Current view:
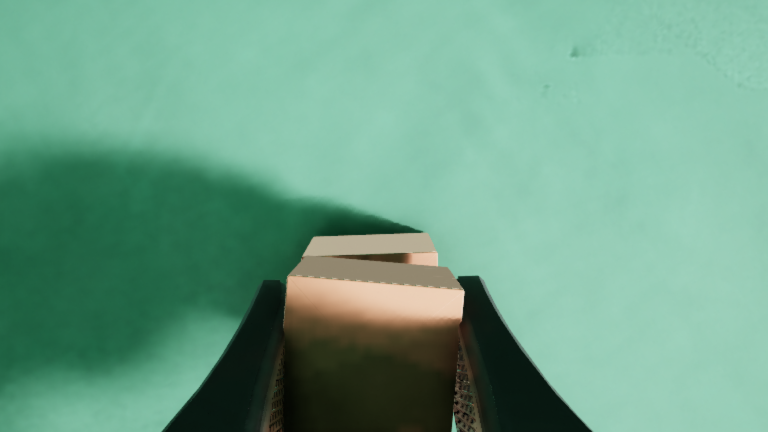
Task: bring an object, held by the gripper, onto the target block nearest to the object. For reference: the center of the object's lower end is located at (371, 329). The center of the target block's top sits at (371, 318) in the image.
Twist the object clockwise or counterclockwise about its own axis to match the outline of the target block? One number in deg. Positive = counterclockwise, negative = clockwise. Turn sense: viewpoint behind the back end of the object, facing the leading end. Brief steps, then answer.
Across its leading end, its midline runs from (300, 323) to (442, 335)
Matched to the target block, that would run from (299, 331) to (442, 326)
So it's rolled about 7° clockwise
So: 7
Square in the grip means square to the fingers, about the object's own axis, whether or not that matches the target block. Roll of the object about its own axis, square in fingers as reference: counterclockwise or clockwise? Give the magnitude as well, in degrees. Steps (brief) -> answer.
Across its leading end, its midline runs from (300, 323) to (442, 335)
Square in the fingers, that would run from (299, 330) to (442, 327)
So it's rolled about 6° clockwise
So: clockwise, 6°
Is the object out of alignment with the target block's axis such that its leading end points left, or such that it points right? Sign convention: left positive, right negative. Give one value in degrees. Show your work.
Leading end at (371, 329)
20 mm back along its center line: (369, 352)
If it were straight, that would be at (370, 359)
The difference has a component of 0.9 px left
At about 5.37 px/mm, that's 0.9 / 5.37 = 0.2 mm
Its back end leans asin(0.2 / 20) = 1° that way, so its leading end points right
So: -1
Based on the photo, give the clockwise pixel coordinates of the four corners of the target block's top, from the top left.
(300, 256), (438, 250), (441, 379), (306, 384)
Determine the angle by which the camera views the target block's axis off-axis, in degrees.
15°
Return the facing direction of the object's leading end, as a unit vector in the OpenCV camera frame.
[0.00, -0.06, 1.00]
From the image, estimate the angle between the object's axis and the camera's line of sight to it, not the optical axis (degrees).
13°
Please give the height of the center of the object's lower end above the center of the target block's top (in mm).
8.5 mm
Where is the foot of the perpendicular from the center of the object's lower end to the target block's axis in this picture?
(371, 329)
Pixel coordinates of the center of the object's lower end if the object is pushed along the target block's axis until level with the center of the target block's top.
(371, 318)
